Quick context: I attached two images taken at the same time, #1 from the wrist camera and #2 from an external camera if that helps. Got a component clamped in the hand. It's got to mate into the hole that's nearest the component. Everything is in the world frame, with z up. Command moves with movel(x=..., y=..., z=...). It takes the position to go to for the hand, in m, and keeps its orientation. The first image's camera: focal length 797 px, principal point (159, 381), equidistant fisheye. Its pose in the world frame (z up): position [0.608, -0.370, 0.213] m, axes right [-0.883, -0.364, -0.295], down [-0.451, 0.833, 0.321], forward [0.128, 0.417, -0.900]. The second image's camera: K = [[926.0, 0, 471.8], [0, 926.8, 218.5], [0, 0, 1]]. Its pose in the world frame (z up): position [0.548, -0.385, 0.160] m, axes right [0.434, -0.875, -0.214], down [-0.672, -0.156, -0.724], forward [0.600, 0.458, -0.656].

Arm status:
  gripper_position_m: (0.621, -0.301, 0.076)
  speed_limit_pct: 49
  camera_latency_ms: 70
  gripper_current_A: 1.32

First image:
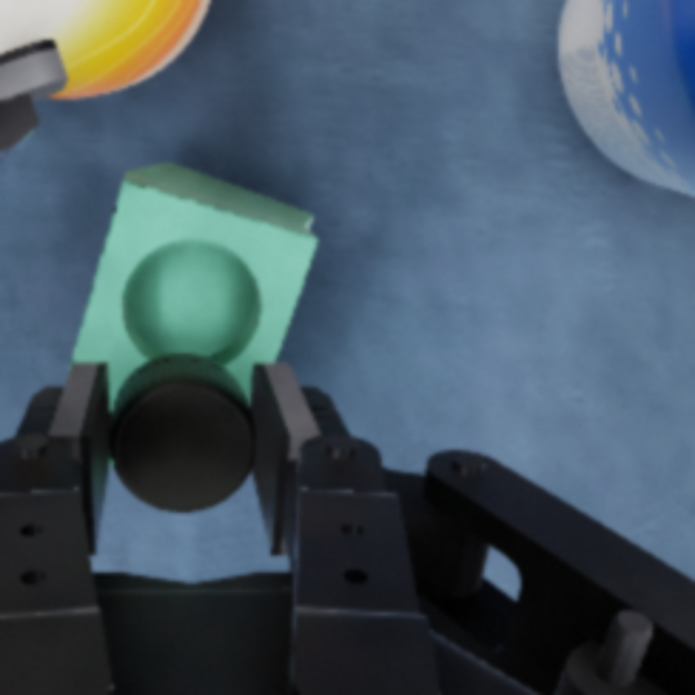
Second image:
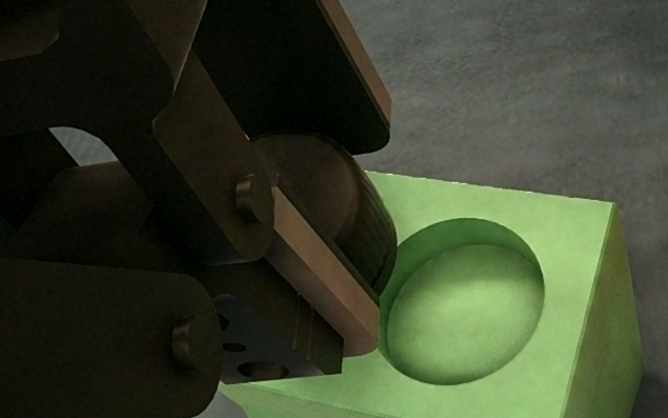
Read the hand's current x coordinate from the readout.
0.621 m
